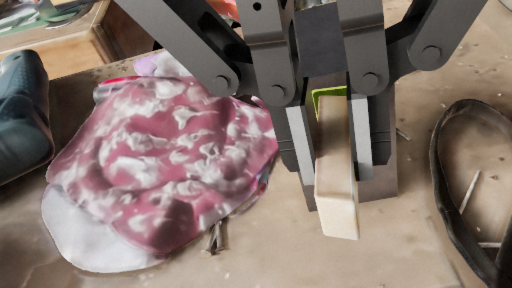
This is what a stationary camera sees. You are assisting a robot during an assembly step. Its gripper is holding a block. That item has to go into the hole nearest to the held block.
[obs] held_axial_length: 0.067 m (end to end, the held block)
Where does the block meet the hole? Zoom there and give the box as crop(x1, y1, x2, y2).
crop(210, 10, 480, 280)
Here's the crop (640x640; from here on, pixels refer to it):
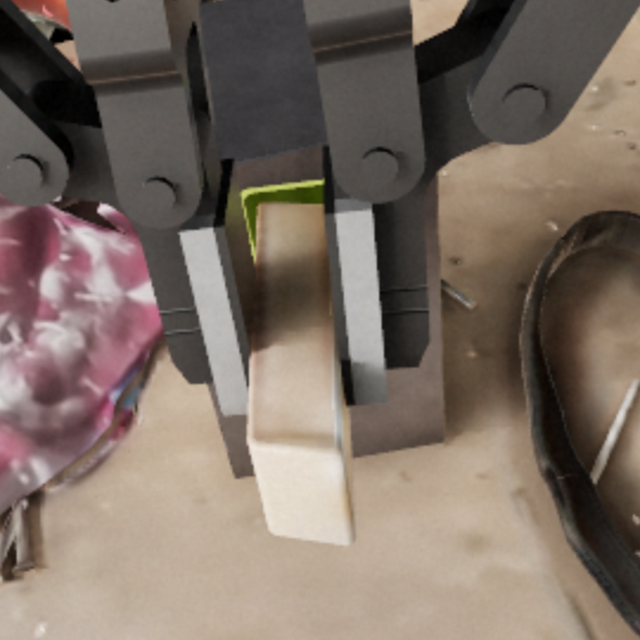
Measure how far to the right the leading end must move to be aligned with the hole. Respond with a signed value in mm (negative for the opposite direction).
0.5
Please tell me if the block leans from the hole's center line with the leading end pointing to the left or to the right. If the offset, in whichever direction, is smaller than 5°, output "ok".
right
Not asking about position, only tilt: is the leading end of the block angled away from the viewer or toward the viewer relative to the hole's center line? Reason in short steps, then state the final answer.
Leading end at x=300, y=239
50 mm back along its center line: x=296, y=419
If it were straight, that would be at x=352, y=447
The difference has a component of 32.8 px toward the viewer
At about 3.76 px/mm, that's 32.8 / 3.76 = 8.7 mm
Its tail end leans asin(8.7 / 50) = 10° that way, so its leading end points away from the viewer
So: away
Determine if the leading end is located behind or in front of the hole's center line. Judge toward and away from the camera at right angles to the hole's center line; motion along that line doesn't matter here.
in front
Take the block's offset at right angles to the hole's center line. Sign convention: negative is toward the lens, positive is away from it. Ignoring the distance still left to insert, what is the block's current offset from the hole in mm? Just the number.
-2.0
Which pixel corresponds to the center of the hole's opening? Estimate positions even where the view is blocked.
x=302, y=234
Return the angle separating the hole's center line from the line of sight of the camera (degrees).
43
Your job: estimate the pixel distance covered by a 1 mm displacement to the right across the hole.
5.2
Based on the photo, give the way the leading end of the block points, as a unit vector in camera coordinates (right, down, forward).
[0.16, -0.62, 0.77]
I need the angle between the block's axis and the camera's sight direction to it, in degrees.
34
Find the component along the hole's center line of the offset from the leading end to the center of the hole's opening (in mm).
3.2
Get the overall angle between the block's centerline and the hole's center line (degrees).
13
